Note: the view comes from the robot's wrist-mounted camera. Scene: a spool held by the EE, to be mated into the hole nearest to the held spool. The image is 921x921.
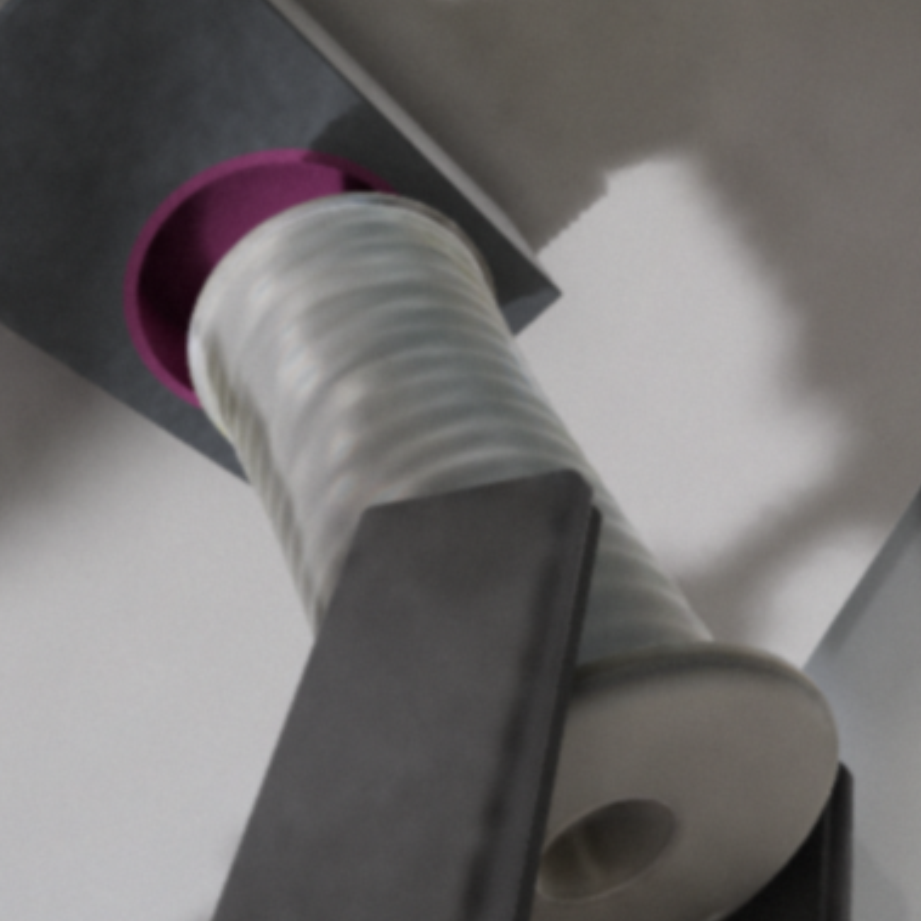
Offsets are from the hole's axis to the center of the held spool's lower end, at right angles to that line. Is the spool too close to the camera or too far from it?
Too close
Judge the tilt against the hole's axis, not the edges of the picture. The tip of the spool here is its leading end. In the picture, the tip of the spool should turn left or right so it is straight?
right
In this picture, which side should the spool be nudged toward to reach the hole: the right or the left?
It should be nudged toward the left.
